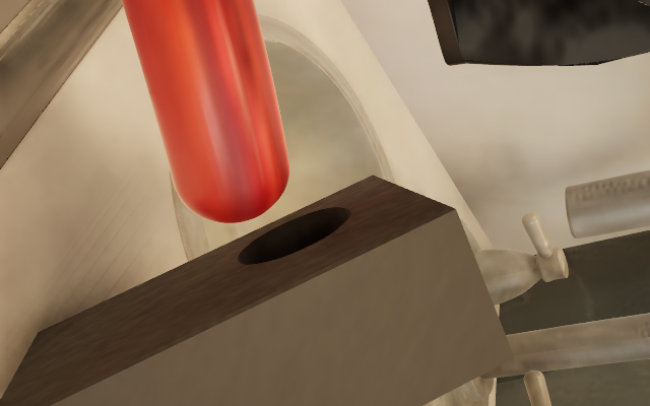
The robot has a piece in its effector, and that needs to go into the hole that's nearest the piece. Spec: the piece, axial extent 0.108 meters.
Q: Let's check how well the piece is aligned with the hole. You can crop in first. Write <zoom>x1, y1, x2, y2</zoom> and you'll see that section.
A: <zoom>30, 0, 410, 380</zoom>
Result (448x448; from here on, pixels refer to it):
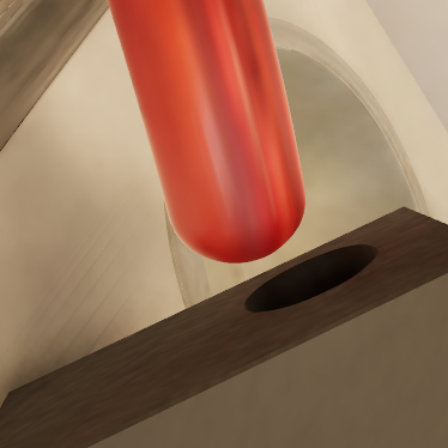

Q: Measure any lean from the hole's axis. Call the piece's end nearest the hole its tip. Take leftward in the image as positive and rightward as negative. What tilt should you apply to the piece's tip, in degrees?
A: -8°

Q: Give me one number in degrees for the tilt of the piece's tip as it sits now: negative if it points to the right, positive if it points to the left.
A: +8°

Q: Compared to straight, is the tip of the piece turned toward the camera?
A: No

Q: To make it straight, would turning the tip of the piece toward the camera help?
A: Yes

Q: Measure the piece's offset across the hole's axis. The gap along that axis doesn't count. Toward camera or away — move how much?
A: 7 mm toward the camera.

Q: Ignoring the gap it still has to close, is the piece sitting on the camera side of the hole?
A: No

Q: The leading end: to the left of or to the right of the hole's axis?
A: left

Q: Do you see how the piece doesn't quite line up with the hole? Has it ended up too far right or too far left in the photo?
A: It's ended up too far left.
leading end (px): (255, 257)
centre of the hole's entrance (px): (311, 276)
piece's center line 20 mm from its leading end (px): (225, 157)
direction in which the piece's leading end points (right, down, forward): [0.24, 0.92, 0.30]
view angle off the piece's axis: 73 degrees
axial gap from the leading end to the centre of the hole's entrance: 6 mm
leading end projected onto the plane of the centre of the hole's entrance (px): (269, 286)
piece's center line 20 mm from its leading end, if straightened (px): (210, 161)
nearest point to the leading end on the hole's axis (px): (297, 245)
